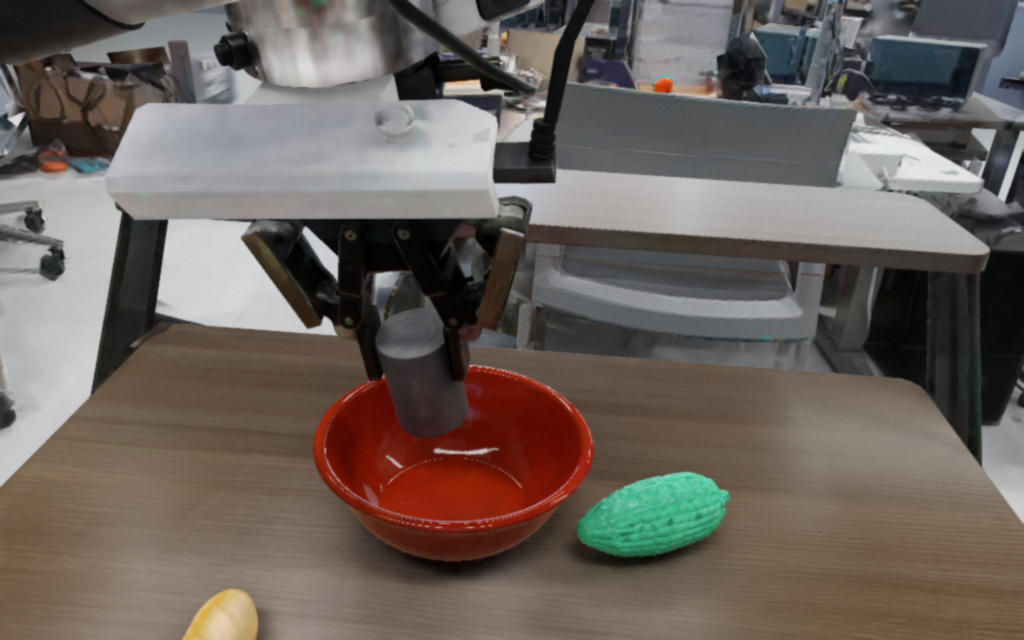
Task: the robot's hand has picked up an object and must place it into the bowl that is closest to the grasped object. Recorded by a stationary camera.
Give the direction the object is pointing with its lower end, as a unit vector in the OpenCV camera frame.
[0.12, 0.78, 0.61]
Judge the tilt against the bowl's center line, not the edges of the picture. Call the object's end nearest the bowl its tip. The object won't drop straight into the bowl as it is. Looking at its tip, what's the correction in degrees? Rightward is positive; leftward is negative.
-10°
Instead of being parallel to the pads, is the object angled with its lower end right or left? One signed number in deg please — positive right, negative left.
1
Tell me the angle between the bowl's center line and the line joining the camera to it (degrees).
55
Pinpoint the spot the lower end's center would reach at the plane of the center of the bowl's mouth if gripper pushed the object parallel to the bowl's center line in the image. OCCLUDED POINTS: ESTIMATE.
(433, 422)
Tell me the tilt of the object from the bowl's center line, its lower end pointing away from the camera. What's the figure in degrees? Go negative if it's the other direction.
10
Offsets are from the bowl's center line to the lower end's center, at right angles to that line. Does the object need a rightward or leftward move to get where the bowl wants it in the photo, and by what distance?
Rightward, 13.1 mm
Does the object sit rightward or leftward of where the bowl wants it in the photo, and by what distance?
Leftward, 13.1 mm
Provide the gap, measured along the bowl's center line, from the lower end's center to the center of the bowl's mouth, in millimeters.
7.3
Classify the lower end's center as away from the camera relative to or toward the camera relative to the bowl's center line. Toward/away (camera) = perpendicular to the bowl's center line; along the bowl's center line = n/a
Away
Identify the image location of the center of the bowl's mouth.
(455, 432)
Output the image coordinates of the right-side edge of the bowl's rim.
(582, 433)
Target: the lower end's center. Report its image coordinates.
(433, 412)
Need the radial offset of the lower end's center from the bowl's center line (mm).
16.7
